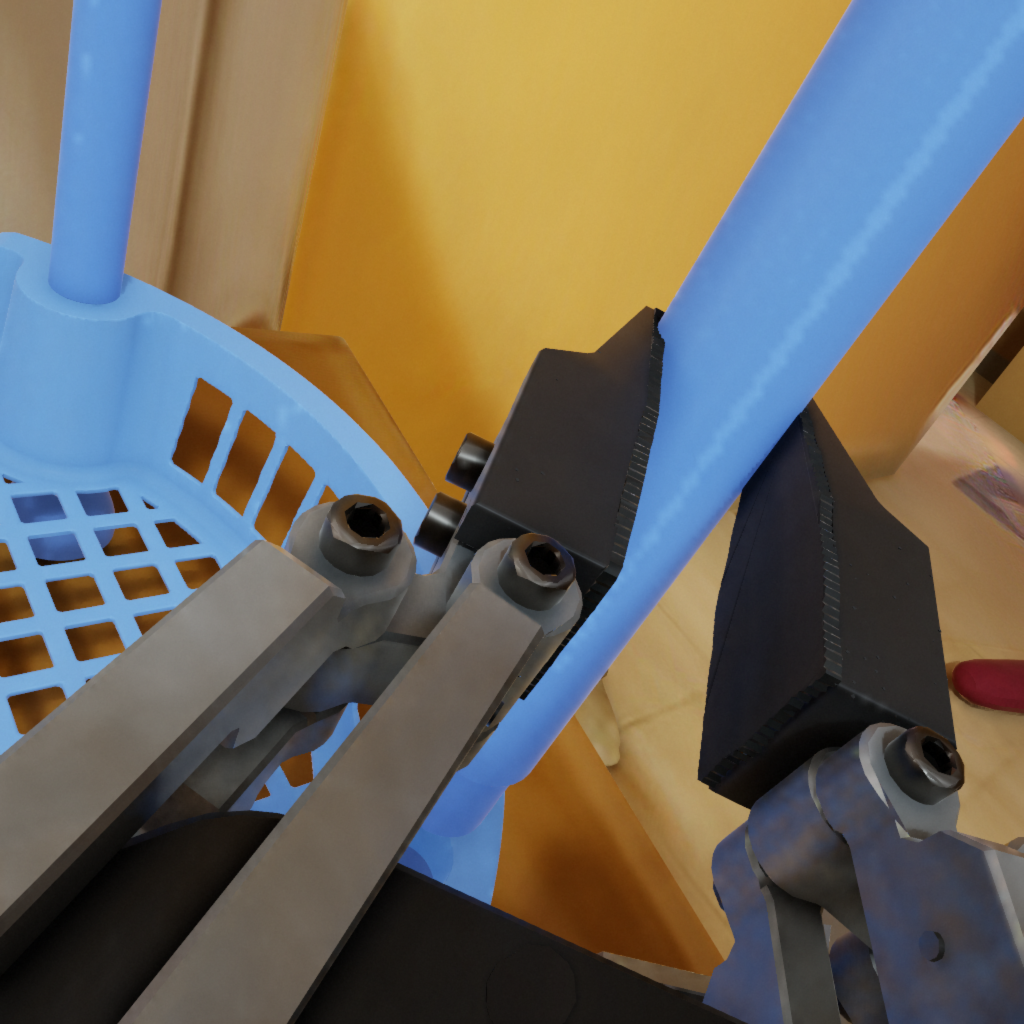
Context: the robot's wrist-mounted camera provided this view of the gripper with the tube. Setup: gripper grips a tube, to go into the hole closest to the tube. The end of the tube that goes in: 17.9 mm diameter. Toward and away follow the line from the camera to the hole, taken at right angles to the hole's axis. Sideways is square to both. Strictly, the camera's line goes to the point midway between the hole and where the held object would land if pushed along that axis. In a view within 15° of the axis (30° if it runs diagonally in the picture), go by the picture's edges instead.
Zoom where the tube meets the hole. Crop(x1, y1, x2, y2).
crop(290, 730, 550, 990)
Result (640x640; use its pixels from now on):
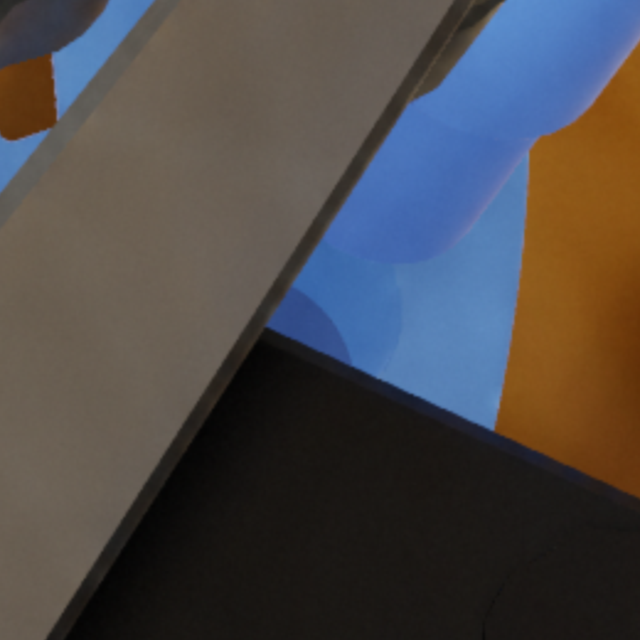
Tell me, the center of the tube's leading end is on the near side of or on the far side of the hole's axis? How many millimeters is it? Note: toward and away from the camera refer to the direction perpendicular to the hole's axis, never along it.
far side, 0.4 mm
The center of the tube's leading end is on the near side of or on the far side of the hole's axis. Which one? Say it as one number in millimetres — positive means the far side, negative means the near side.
0.4
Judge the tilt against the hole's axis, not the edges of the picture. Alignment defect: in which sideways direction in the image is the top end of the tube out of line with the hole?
Right
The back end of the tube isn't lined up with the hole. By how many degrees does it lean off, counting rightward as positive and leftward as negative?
+3°
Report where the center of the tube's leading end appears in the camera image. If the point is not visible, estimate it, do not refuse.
(371, 163)
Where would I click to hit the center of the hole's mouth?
(292, 295)
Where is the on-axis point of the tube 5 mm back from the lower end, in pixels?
(395, 126)
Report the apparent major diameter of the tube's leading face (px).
237 px
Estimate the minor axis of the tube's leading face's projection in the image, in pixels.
189 px
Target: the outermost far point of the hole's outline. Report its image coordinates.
(339, 210)
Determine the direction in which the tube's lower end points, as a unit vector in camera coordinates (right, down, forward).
[-0.41, 0.72, 0.56]
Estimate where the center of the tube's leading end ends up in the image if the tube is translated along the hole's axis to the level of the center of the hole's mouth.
(298, 294)
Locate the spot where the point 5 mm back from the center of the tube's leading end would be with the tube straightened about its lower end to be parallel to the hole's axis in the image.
(392, 125)
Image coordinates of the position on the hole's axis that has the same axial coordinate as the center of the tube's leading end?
(364, 164)
